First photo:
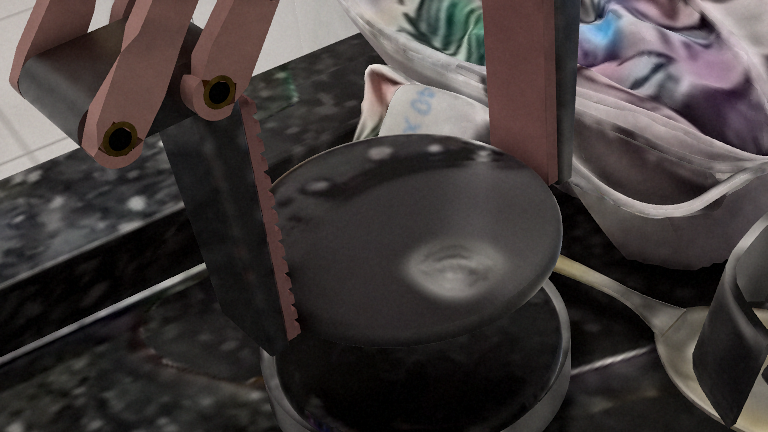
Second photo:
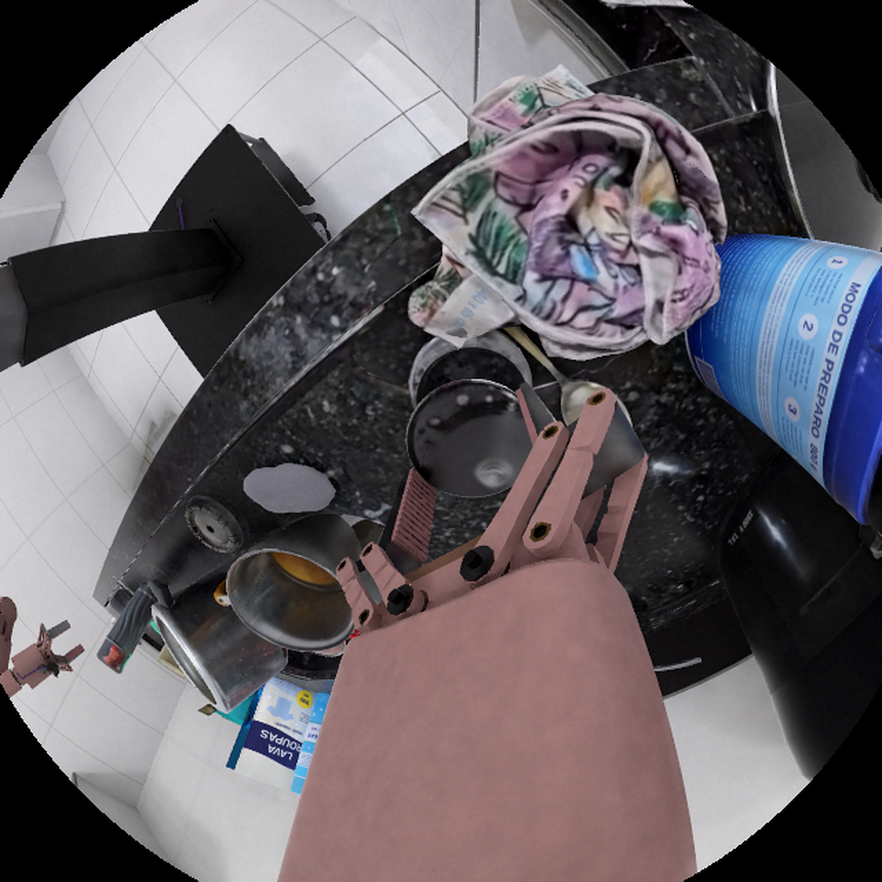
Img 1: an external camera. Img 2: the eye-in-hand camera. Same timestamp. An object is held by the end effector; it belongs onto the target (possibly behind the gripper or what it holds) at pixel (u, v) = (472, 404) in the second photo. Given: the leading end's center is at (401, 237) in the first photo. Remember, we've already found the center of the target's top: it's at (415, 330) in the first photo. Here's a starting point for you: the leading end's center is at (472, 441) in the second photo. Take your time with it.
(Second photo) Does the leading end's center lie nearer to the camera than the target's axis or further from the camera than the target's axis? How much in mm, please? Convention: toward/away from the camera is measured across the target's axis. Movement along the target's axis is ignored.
6.3 mm further

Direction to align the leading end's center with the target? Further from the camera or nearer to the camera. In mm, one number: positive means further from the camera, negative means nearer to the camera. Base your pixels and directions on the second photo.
-6.3

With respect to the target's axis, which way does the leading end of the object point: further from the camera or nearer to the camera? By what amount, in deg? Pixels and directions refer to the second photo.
1° further

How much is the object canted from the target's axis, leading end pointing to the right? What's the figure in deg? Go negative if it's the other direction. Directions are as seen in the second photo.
-1
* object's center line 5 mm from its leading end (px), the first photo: (399, 219)
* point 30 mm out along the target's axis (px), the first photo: (403, 234)
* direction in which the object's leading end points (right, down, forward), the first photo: [0.09, 0.78, 0.61]
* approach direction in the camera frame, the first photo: [0.11, 0.78, 0.62]
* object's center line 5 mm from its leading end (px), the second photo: (472, 446)
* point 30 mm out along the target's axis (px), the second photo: (472, 427)
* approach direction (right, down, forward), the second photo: [0.08, -0.50, 0.86]
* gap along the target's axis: 34.4 mm
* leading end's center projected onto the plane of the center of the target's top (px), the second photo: (472, 413)
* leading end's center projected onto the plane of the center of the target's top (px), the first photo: (415, 348)

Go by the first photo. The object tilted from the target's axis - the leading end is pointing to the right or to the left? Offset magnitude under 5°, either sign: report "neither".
neither
